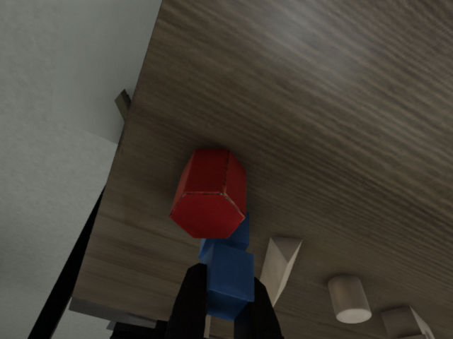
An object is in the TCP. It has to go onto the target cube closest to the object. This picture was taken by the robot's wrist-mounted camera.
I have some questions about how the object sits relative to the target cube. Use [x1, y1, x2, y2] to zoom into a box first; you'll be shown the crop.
[160, 170, 320, 330]
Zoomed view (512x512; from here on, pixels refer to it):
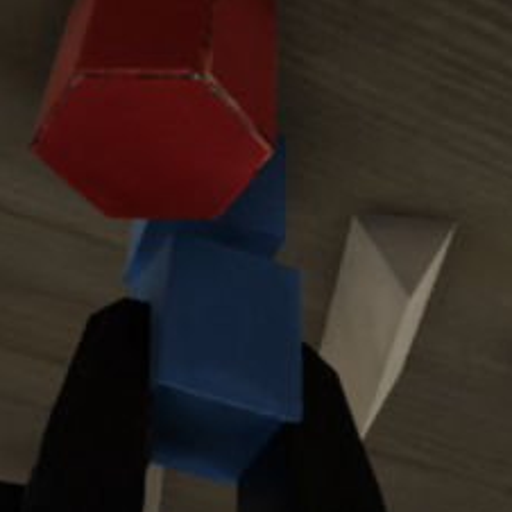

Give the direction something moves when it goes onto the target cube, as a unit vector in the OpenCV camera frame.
[0.07, -0.62, 0.78]

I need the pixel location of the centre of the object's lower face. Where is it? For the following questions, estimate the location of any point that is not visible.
[209, 285]

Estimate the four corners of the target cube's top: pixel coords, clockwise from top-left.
[153, 205], [287, 237], [244, 310], [121, 283]

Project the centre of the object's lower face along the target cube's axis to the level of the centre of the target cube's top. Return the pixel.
[212, 237]

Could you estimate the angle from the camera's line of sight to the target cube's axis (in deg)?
56°

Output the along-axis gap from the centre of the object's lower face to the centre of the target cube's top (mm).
11 mm

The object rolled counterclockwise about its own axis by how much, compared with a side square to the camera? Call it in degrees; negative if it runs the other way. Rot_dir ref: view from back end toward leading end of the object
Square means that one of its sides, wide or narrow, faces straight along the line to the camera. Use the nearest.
-22

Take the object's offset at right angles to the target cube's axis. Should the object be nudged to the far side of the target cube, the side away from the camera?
Yes

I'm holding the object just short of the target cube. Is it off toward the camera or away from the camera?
It's off toward the camera.

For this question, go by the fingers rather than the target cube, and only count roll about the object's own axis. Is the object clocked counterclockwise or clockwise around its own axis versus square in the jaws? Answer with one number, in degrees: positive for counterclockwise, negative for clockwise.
-8

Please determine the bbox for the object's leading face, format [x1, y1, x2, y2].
[121, 226, 302, 336]

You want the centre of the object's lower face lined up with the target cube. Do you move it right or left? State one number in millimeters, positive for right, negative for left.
-2

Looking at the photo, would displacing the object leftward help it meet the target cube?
Yes

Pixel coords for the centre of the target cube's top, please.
[201, 261]

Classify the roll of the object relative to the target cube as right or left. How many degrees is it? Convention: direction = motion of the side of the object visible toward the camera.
Right, 8°

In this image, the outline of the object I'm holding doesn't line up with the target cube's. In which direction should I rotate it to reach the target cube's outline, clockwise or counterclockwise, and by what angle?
Counterclockwise, 8°.

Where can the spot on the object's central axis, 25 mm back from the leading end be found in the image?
[198, 410]

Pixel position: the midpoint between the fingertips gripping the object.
[196, 364]

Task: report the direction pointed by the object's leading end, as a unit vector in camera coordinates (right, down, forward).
[0.07, -0.62, 0.78]

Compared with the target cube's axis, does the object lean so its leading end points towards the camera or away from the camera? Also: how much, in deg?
0°

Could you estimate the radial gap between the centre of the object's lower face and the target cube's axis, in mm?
9 mm
